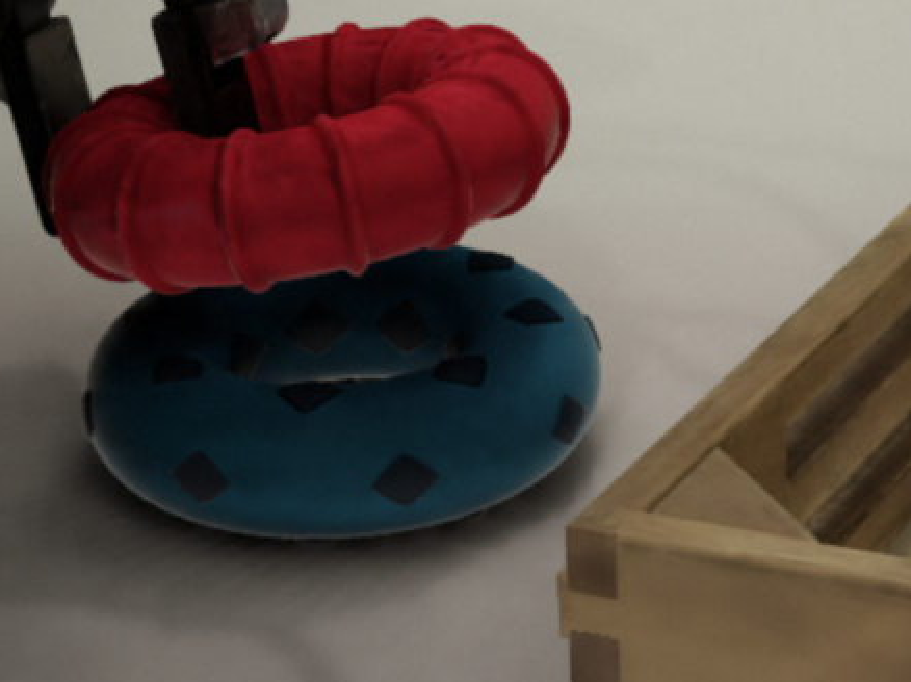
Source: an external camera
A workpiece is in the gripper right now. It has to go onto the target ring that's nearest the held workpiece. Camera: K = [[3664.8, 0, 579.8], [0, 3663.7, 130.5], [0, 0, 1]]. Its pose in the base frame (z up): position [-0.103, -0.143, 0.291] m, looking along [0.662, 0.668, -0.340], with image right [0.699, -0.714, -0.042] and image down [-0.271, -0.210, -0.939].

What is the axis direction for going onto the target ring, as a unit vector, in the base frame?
[0.00, 0.00, -1.00]

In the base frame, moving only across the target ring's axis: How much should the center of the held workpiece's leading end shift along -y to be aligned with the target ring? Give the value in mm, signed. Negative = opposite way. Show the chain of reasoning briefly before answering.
Move right ≈ 2.3 mm, along [0.76, -0.65, 0.00]
Move to the far side ≈ 2.6 mm, along [0.65, 0.76, 0.00]
y: 2.3 × -0.65 + 2.6 × 0.76 = 0.5 mm
Final answer: -0.5

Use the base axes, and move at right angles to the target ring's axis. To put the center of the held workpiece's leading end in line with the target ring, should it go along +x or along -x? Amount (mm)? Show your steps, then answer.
Move right ≈ 2.3 mm, along [0.76, -0.65, 0.00]
Move to the far side ≈ 2.6 mm, along [0.65, 0.76, 0.00]
x: 2.3 × 0.76 + 2.6 × 0.65 = 3.4 mm
Final answer: +x, 3.4 mm

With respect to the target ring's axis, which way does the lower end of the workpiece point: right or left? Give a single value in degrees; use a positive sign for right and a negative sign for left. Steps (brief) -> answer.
Lower end at (320, 225)
20 mm back along its center line: (300, 121)
If it were straight, that would be at (313, 123)
The difference has a component of 13.5 px left
At about 5.5 px/mm, that's 13.5 / 5.5 = 2.5 mm
Its top leans asin(2.5 / 20) = 7° that way, so its lower end points right
Final answer: 7

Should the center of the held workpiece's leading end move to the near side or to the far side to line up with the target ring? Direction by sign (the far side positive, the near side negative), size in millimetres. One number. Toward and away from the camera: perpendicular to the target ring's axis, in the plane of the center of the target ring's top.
2.6

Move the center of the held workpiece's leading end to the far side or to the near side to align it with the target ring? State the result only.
Far side

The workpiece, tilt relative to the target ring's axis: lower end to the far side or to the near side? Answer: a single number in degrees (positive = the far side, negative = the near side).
-5

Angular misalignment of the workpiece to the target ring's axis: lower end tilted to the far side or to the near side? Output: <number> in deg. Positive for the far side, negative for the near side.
-5

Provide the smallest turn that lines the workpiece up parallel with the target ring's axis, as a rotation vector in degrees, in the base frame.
[9, 2, 0]

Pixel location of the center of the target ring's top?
(339, 308)

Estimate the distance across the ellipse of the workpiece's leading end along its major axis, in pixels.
446 px

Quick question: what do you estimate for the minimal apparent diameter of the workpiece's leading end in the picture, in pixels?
119 px

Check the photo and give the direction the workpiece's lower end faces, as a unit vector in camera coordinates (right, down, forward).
[0.17, 0.95, 0.26]

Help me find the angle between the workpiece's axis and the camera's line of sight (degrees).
74°

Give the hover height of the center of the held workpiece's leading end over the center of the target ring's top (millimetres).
17.9 mm

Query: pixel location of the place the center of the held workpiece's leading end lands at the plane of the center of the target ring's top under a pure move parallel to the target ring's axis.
(327, 314)
